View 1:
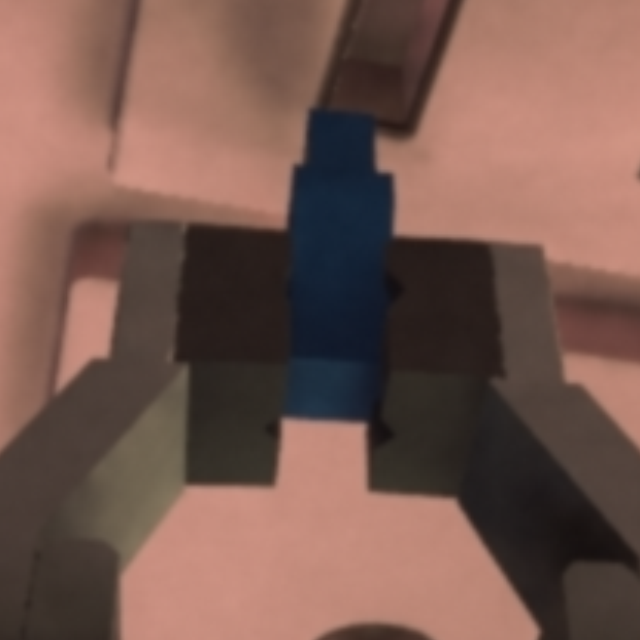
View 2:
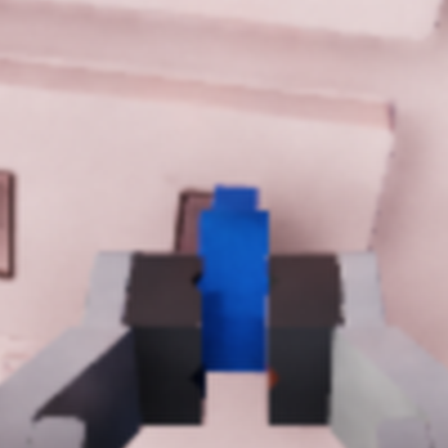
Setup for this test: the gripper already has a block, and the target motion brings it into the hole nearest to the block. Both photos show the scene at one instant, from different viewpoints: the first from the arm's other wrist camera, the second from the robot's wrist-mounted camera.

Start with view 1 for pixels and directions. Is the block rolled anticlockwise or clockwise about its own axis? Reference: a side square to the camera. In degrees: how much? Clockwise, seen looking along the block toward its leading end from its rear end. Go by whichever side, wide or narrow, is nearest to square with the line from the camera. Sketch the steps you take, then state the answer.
Across its leading end, its midline runs from (301, 170) to (365, 174)
Square to the camera, that would run from (301, 172) to (365, 172)
So it's rolled about 5° clockwise
Final answer: 5° clockwise
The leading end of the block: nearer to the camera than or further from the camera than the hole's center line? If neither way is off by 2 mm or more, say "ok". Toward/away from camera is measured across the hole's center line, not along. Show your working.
View 1: leading end at (333, 172), hole at (390, 51)
View 2: leading end at (236, 236), hole at (207, 249)
Let g be the gap along the axis, d the offset away from view 1's camera, and s the offset to the right in view 1
s ≈ -5.8 mm
In view 1 it looks 11.8 mm out along the axis: 0.63 g + 0.78 d + 0.02 s = 11.8
In view 2 it looks -2.1 mm out along the axis: 0.63 g - 0.77 d + 0.13 s = -2.1
Solving: g = 8.3 mm, d = 8.6 mm
Final answer: Further
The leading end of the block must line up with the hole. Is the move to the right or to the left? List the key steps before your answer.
Leading end at (333, 172), hole at (390, 51)
Gap along the axis ≈ 8.4 mm
Pushed straight in, it lands at (334, 116)
Its miss has a component of 56.8 px to the left
Scale that way ≈ 9.77 px/mm
Offset = 56.8 / 9.77 = 5.8 mm
Final answer: Right
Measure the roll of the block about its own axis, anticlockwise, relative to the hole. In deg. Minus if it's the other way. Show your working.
Across its leading end, its midline runs from (301, 170) to (365, 174)
Matched to the hole, that would run from (302, 167) to (364, 177)
So it's rolled about 8° anticlockwise
Final answer: +8
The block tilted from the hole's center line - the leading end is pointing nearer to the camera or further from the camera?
Nearer
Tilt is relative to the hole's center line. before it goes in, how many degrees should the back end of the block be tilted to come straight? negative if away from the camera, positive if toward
+5°
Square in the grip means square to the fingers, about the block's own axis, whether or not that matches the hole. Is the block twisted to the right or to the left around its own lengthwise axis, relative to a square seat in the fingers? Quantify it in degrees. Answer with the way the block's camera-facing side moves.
0°
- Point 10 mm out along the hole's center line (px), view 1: (392, 117)
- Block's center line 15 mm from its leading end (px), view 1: (333, 292)
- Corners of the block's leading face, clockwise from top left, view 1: (308, 108), (375, 112), (355, 230), (295, 227)
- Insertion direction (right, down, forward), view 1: [0.00, -0.66, 0.75]
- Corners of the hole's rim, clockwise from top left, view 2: (186, 196), (242, 201), (226, 300), (174, 294)
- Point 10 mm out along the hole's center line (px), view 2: (205, 291)
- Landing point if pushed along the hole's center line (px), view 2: (237, 202)
